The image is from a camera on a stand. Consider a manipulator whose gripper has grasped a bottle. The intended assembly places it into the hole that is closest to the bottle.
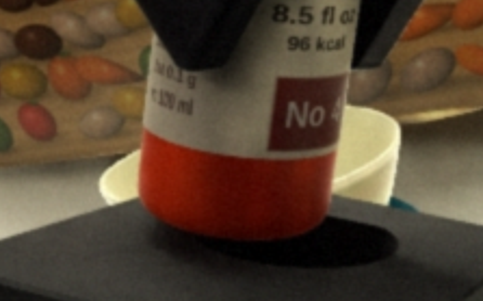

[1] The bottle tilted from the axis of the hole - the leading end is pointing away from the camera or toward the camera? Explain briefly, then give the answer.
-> If it were straight, the bottle would be seen about 75° from end-on
It's seen about 72° from end-on
Its rear end leans 75 - 72 = 3° toward the camera, so its leading end points away from the camera
Answer: away

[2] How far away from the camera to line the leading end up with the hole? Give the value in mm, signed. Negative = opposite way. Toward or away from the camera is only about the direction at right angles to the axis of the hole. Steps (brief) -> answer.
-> Leading end at [232, 214], hole at [296, 235]
Gap along the axis ≈ 3.1 mm
Pushed straight in, it lands at [230, 232]
Its miss has a component of 1.2 px toward the camera
Scale that way ≈ 1.64 px/mm
Offset = 1.2 / 1.64 = 0.7 mm
Answer: 0.7

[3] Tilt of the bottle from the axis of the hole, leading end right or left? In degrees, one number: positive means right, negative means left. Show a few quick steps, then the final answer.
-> Leading end at [232, 214]
30 mm back along its center line: [253, 42]
If it were straight, that would be at [245, 40]
The difference has a component of 7.7 px right
At about 6.04 px/mm, that's 7.7 / 6.04 = 1.3 mm
Its rear end leans asin(1.3 / 30) = 2° that way, so its leading end points left
Answer: -2

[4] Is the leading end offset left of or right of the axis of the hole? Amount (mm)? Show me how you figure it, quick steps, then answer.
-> Leading end at [232, 214], hole at [296, 235]
Gap along the axis ≈ 3.1 mm
Pushed straight in, it lands at [230, 232]
Its miss has a component of 65.7 px left
Scale that way ≈ 5.84 px/mm
Offset = 65.7 / 5.84 = 11.2 mm
Answer: left, 11.2 mm

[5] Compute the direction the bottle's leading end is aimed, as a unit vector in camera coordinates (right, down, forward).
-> [-0.14, 0.97, 0.19]
